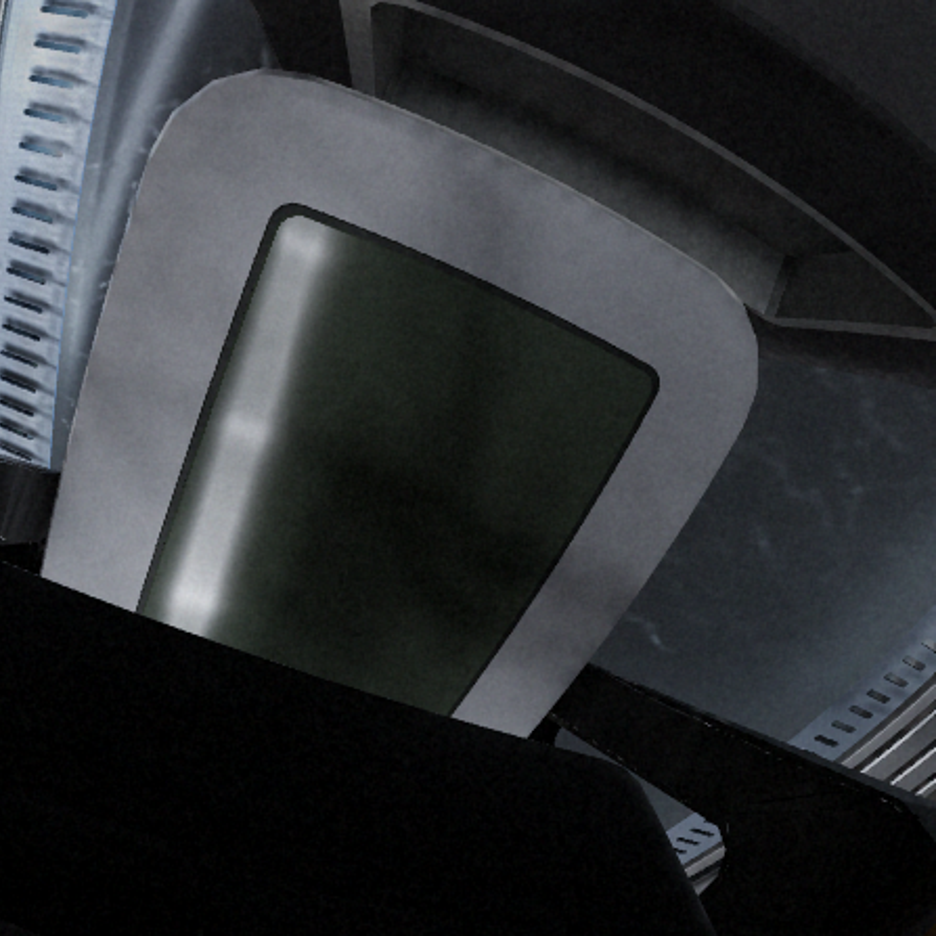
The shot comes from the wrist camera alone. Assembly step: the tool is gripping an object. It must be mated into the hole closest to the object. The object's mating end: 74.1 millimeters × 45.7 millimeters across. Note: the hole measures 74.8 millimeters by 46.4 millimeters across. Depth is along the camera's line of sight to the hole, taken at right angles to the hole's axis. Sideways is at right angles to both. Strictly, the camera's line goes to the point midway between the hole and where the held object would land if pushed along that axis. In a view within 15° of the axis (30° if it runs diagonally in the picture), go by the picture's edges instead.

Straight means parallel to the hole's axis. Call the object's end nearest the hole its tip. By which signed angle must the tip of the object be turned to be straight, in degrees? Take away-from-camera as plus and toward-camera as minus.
+10°

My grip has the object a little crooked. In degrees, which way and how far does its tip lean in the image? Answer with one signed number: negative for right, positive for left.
-3°

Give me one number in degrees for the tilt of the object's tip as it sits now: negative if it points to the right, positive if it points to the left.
-3°

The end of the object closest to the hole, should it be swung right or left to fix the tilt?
It should be swung left.

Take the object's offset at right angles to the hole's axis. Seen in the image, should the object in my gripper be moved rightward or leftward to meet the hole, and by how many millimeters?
Rightward, 18.4 mm

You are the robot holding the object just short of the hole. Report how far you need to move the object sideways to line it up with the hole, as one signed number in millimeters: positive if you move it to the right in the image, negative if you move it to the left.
+18.4 mm

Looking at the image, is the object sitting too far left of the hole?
Yes
